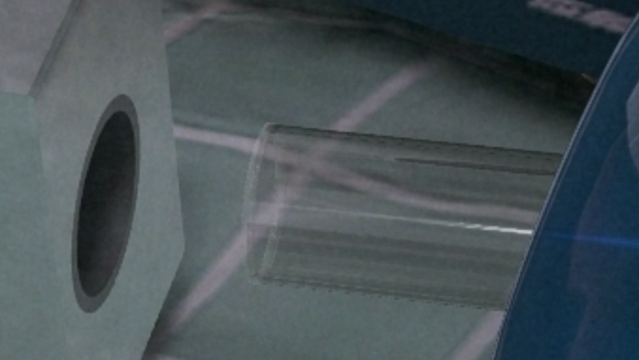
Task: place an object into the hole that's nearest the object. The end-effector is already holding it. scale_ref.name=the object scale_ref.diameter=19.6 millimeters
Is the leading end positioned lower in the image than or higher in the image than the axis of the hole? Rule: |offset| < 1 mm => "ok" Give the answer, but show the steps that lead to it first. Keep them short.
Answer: Leading end at (258, 202), hole at (106, 203)
Gap along the axis ≈ 18.5 mm
Pushed straight in, it lands at (111, 178)
Its miss has a component of 25.8 px toward the top of the picture
Scale that way ≈ 8.28 px/mm
Offset = 25.8 / 8.28 = 3.1 mm
Answer: higher
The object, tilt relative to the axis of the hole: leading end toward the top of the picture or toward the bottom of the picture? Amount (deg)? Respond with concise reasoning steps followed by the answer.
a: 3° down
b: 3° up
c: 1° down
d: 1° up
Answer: Leading end at (258, 202)
20 mm back along its center line: (424, 220)
If it were straight, that would be at (422, 230)
The difference has a component of 9.5 px toward the top of the picture
At about 8.49 px/mm, that's 9.5 / 8.49 = 1.1 mm
Its rear end leans asin(1.1 / 20) = 3° that way, so its leading end points toward the bottom of the picture
Answer: a
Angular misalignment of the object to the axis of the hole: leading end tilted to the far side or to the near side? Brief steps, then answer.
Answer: If it were straight, the object would be seen about 77° from end-on
It's seen about 79° from end-on
Its rear end leans 79 - 77 = 2° to the far side, so its leading end points to the near side
Answer: near side
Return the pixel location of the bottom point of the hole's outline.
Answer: (91, 297)
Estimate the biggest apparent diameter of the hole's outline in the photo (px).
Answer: 189
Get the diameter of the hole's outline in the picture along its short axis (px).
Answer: 50
